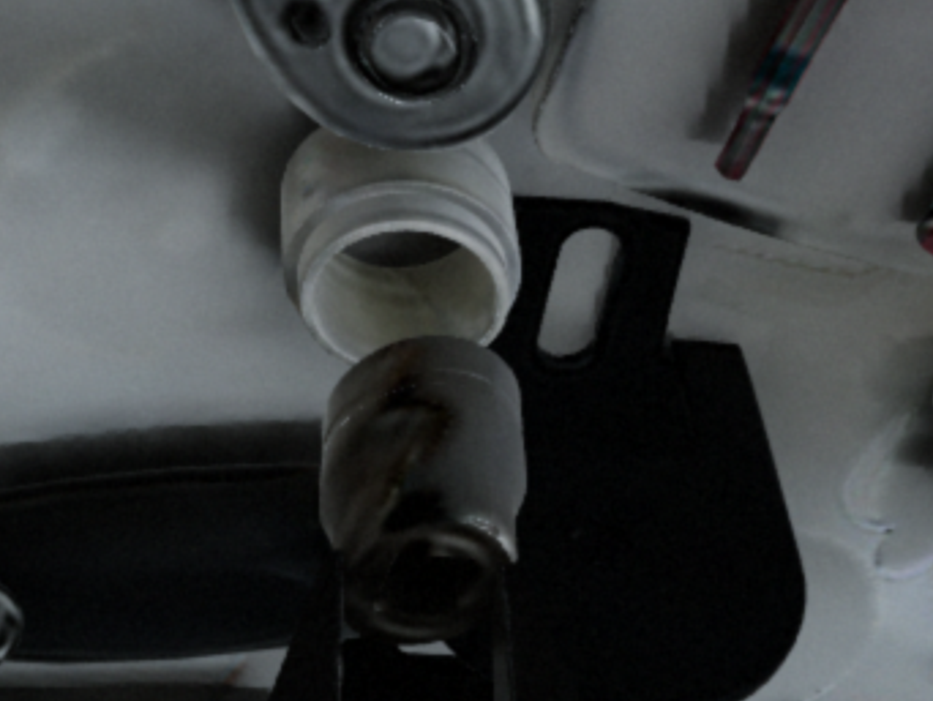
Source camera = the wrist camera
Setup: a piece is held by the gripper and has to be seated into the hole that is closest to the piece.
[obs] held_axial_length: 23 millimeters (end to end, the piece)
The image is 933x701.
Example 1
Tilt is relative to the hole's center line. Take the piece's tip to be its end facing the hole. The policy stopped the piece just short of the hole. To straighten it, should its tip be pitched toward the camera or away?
Its tip should be pitched toward the camera.

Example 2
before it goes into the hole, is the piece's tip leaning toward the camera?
no

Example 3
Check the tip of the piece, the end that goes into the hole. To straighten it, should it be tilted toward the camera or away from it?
Toward the camera

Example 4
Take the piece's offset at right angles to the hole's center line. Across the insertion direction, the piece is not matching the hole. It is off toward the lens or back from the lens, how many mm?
Toward the lens, 9.6 mm.

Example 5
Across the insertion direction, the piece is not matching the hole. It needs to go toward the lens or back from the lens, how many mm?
Back from the lens, 9.6 mm.

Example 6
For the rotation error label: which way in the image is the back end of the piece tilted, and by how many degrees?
Left, 4°

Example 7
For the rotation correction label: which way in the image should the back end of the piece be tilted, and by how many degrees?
Right, 4°
